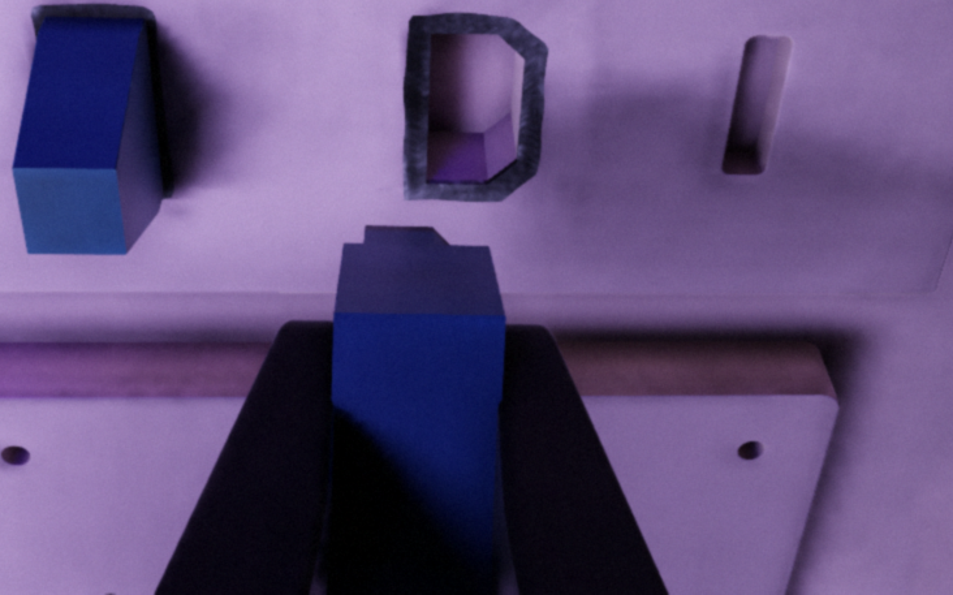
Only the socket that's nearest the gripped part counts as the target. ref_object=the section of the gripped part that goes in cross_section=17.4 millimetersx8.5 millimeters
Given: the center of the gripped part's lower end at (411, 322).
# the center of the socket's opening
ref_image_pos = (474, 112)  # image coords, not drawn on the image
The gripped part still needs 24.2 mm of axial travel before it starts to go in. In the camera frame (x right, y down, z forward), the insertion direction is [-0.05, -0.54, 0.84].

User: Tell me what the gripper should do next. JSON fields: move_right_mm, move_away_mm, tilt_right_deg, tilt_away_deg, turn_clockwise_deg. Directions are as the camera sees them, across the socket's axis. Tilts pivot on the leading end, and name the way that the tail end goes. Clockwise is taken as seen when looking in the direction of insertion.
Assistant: {"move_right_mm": 6.8, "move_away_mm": -5.4, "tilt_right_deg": -1, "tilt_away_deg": 23, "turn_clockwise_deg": -1}
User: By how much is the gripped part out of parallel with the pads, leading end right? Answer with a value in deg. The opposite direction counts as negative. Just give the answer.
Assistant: 0
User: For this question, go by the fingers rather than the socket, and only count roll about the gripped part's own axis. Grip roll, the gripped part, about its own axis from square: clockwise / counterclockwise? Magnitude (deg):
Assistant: 0°
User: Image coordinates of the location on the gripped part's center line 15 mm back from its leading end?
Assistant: (413, 394)
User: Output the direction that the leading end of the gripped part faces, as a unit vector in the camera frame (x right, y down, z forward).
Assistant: [-0.07, -0.17, 0.98]
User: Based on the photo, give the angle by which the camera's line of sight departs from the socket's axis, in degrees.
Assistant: 34
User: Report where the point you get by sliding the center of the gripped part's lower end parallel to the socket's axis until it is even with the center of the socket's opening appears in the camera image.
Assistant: (410, 157)
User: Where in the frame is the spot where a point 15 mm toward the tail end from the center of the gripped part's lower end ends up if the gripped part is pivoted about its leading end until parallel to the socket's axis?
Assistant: (411, 459)
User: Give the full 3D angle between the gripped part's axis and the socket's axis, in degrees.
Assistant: 23
